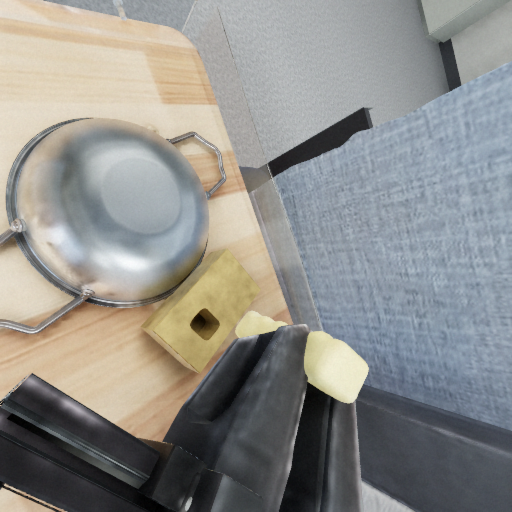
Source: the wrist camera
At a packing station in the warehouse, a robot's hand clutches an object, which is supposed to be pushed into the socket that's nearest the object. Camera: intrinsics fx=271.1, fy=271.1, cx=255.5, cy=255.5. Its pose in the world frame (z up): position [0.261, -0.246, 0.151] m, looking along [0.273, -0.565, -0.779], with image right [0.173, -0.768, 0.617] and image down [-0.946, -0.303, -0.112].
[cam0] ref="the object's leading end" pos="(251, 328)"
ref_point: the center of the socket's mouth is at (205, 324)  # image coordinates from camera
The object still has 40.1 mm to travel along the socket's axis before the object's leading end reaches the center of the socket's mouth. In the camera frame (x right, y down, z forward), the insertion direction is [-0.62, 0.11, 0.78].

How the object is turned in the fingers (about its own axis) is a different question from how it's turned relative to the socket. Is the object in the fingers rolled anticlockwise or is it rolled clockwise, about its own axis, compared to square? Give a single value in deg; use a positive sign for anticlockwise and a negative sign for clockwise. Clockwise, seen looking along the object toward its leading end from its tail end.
3
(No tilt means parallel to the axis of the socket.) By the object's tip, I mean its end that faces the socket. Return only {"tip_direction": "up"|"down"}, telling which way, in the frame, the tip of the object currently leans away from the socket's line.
{"tip_direction": "up"}
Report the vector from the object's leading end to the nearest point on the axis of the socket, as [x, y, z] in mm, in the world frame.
[-1.6, -0.3, 0.0]
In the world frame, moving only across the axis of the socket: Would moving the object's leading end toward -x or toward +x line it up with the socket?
-x
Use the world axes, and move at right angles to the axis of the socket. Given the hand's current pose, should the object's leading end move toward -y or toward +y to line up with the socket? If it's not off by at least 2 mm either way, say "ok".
ok
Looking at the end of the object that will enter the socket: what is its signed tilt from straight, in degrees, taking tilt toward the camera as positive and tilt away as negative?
-12°
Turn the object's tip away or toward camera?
toward
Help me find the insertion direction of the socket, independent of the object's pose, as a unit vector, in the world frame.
[0.00, 0.00, -1.00]
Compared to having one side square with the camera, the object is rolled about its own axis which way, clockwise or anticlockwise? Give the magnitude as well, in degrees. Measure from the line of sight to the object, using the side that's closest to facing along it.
11° clockwise
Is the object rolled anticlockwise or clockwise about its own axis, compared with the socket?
Anticlockwise
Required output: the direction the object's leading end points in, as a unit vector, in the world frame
[0.12, -0.20, -0.97]
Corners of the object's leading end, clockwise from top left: (247, 308), (270, 326), (256, 349), (231, 331)
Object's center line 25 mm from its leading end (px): (283, 343)
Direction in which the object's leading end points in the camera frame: [-0.43, 0.05, 0.90]
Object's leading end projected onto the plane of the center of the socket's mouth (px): (205, 321)
